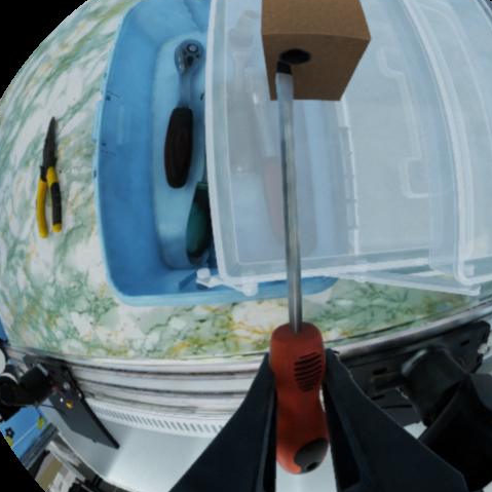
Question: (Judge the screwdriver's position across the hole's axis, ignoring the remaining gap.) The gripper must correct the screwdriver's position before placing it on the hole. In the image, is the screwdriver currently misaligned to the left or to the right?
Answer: To the left
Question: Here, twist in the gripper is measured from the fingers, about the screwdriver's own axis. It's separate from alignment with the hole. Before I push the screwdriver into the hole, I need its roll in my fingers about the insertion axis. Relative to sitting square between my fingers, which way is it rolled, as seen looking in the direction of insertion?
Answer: Clockwise
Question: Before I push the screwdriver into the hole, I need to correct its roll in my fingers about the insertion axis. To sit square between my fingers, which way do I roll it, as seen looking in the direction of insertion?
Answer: Counterclockwise
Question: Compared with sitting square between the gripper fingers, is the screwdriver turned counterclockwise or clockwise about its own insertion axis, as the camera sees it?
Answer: Clockwise
